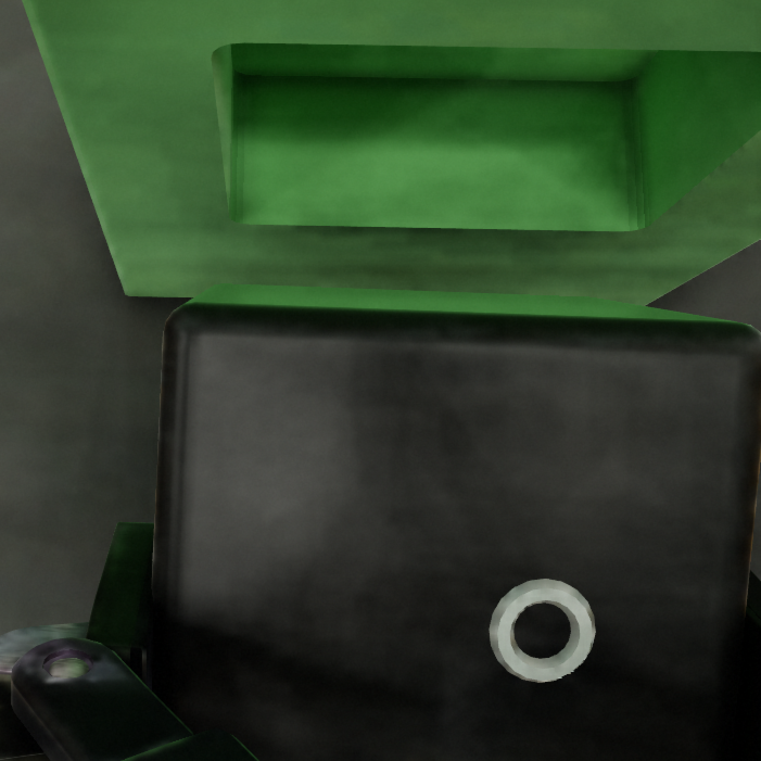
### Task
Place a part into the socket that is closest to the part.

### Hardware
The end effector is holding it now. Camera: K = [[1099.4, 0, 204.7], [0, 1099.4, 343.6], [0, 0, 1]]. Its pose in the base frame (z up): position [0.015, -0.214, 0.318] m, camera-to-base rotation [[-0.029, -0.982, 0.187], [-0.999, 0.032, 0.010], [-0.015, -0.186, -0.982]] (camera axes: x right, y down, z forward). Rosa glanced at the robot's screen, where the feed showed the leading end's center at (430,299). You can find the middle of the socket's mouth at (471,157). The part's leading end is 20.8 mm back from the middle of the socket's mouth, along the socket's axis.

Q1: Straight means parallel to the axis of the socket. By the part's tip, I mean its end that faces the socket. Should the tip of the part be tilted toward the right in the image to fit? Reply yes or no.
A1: no
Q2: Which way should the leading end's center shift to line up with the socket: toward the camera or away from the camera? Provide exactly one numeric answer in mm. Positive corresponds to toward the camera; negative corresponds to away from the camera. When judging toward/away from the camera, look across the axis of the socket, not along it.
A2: 3.7
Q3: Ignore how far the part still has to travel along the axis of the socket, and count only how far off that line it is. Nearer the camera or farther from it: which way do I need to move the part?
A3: Nearer the camera.
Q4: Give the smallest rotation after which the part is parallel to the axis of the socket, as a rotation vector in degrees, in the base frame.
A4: [1, 16, 1]
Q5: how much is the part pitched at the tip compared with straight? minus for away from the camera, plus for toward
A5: +15.5°
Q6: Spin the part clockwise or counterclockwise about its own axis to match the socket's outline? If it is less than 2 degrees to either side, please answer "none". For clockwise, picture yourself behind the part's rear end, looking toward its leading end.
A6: none
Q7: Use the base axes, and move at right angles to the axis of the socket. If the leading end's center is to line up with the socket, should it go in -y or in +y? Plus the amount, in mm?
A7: -y, 5.6 mm
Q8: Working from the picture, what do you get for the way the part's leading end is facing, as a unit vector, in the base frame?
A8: [0.96, -0.07, 0.28]
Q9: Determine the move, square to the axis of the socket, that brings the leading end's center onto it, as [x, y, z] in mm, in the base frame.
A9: [-0.3, -5.6, 5.0]
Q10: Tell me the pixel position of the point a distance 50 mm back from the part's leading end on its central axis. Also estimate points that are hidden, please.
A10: (412,620)
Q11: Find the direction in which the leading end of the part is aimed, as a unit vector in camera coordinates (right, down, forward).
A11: [0.04, -1.00, -0.09]
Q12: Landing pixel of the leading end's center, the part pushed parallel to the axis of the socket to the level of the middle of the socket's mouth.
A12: (428,168)
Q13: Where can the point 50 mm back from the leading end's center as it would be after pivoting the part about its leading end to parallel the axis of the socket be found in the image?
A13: (435,640)
